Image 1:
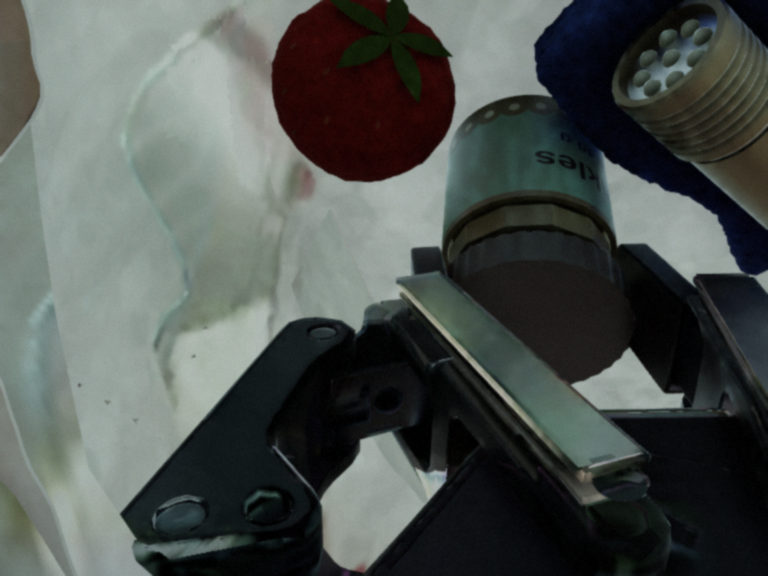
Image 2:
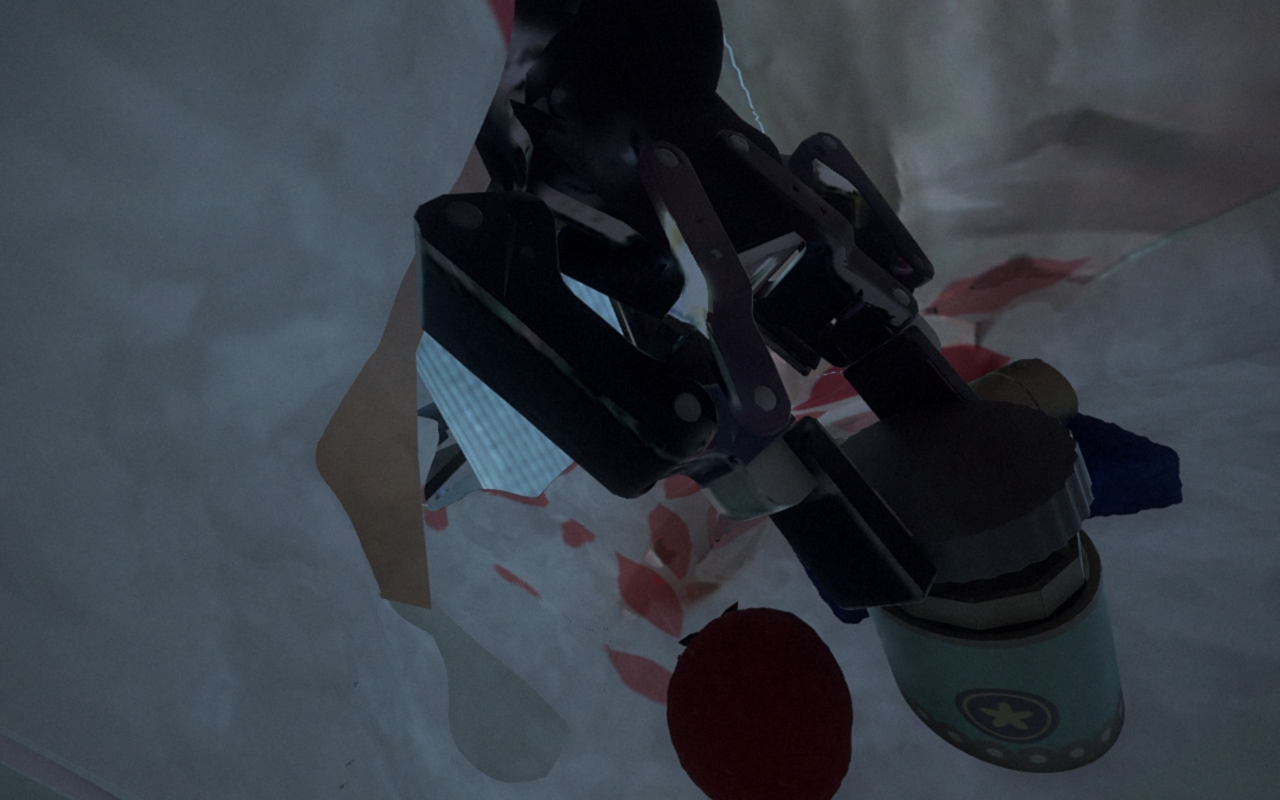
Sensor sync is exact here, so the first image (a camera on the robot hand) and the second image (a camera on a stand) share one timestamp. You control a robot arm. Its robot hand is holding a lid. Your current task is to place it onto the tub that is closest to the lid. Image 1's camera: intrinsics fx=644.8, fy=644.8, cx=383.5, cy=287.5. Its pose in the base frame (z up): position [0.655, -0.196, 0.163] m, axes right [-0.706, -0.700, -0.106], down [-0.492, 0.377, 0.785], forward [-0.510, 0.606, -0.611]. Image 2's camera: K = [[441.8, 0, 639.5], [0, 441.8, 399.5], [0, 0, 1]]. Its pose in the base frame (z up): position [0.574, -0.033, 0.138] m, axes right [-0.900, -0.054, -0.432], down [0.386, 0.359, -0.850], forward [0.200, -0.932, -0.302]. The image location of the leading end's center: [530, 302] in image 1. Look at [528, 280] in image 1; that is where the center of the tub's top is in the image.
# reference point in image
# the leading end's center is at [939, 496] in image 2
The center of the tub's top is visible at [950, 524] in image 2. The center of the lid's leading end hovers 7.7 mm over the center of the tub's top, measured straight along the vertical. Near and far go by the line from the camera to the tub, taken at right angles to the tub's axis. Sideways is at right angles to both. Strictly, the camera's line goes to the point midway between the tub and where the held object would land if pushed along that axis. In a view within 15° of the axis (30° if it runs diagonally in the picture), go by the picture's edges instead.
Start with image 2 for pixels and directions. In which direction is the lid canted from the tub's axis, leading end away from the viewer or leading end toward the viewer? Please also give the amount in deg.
1.2° toward

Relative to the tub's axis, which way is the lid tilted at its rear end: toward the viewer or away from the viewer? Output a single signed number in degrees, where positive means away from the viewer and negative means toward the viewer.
1.2

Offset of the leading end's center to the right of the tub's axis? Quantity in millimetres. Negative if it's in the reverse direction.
-0.4

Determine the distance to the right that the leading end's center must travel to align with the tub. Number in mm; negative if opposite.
0.4

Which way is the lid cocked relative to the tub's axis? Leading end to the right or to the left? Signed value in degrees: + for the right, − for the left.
6.2

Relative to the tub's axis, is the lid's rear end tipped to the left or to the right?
left

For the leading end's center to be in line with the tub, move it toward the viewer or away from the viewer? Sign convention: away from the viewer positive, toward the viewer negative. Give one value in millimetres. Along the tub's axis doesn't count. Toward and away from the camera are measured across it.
-0.4

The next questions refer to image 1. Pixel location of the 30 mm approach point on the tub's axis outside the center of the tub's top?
[531, 379]

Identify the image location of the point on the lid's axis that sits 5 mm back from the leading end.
[530, 316]

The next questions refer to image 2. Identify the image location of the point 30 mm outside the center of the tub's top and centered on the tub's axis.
[918, 412]

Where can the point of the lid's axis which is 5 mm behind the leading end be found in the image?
[931, 478]

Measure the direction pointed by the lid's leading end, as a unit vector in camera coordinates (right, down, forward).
[0.51, 0.83, 0.23]

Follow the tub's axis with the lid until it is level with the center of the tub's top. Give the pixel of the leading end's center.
[947, 523]

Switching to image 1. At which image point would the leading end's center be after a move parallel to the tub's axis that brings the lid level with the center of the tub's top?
[529, 279]
